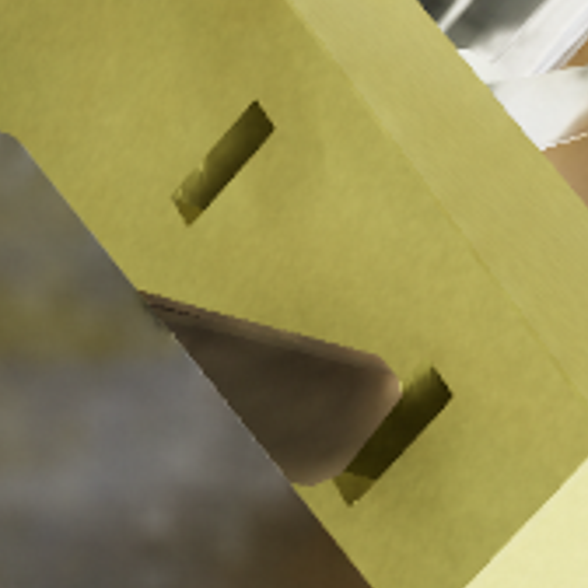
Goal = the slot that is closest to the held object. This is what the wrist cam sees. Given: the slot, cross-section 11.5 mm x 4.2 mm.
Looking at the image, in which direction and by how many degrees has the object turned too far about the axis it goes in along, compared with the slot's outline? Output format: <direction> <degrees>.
counterclockwise 5
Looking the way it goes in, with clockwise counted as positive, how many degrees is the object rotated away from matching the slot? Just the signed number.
-5
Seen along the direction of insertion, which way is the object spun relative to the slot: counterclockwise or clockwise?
It's spun counterclockwise.
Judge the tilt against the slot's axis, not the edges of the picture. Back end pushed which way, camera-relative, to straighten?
Away from the camera.
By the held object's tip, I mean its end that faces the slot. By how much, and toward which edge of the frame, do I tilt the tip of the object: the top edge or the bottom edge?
4° toward the bottom edge
